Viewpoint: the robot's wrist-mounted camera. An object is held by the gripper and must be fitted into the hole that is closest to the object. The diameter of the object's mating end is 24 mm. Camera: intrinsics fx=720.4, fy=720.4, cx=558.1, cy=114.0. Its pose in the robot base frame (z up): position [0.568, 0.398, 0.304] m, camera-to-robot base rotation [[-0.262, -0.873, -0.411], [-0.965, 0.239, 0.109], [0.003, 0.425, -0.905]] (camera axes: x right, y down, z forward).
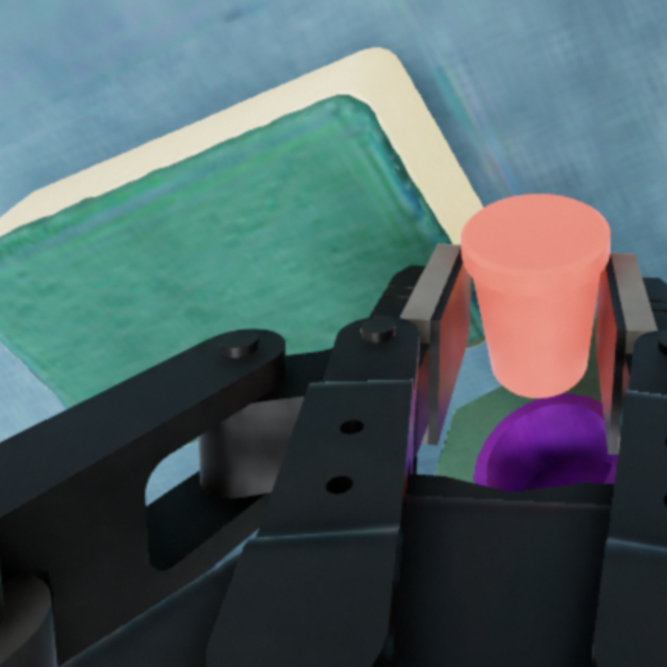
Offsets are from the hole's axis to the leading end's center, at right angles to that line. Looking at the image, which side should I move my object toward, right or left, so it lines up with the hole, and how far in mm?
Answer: Left, 5.0 mm
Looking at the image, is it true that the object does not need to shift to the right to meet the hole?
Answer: Yes
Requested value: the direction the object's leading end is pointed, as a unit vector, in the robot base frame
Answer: [-0.97, 0.25, 0.03]
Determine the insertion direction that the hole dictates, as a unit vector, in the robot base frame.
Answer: [-1.00, 0.00, 0.00]
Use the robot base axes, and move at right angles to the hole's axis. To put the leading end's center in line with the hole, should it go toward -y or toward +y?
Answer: +y
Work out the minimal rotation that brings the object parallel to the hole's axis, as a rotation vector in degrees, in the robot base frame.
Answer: [0, -2, 14]
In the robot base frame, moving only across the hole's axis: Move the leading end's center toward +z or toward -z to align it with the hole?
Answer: +z
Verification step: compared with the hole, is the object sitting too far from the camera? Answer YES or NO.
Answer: YES
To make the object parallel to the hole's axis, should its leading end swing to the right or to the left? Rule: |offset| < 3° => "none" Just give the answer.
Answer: Right
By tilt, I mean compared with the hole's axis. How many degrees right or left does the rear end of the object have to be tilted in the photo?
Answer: 14° left.
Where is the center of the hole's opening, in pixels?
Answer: (549, 457)
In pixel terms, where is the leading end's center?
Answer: (539, 364)
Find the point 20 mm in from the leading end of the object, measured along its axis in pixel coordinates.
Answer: (537, 287)
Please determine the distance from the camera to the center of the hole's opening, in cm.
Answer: 16.6 cm
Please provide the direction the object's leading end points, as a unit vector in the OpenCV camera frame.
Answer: [0.01, 0.92, 0.40]
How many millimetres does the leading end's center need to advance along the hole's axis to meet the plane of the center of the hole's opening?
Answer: 14.2 mm
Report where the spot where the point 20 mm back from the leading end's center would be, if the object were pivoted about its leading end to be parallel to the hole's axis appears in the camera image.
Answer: (512, 292)
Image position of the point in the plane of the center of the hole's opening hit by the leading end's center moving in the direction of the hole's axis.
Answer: (557, 411)
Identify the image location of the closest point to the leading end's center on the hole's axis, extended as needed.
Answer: (530, 409)
